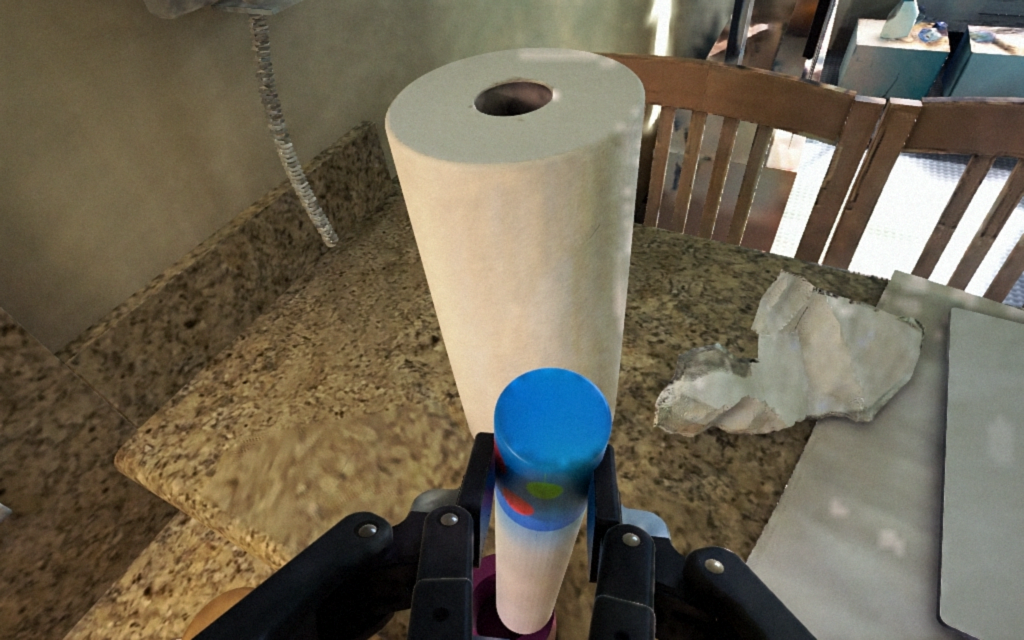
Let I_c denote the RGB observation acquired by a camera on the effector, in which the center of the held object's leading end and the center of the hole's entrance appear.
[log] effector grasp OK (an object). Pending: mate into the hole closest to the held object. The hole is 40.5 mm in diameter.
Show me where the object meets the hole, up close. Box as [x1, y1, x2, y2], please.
[430, 460, 610, 640]
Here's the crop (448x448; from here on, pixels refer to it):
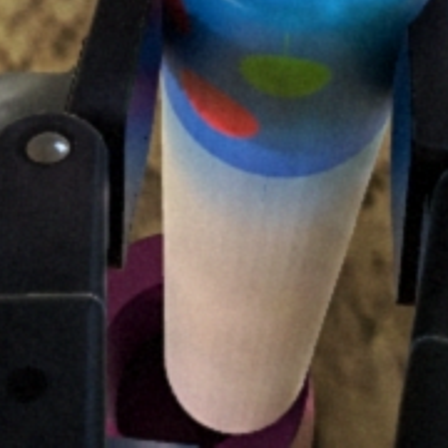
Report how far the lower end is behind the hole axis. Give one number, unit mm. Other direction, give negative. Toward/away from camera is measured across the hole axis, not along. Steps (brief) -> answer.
Lower end at [235, 353], hole at [178, 365]
Gap along the axis ≈ 8.2 mm
Pushed straight in, it lands at [238, 363]
Its miss has a component of 19.2 px toward the viewer
Scale that way ≈ 4.39 px/mm
Offset = 19.2 / 4.39 = 4.4 mm
Answer: -4.4
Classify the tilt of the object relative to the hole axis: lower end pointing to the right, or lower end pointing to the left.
Left
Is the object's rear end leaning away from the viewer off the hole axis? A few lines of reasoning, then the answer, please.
Lower end at [235, 353]
50 mm back along its center line: [240, 296]
If it were straight, that would be at [220, 284]
The difference has a component of 18.1 px toward the viewer
At about 4.91 px/mm, that's 18.1 / 4.91 = 3.7 mm
Its rear end leans asin(3.7 / 50) = 4° that way, so its lower end points away from the viewer
Answer: No
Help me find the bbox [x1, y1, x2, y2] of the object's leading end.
[165, 278, 306, 434]
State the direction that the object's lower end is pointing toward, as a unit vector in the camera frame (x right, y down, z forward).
[0.00, 0.65, 0.76]
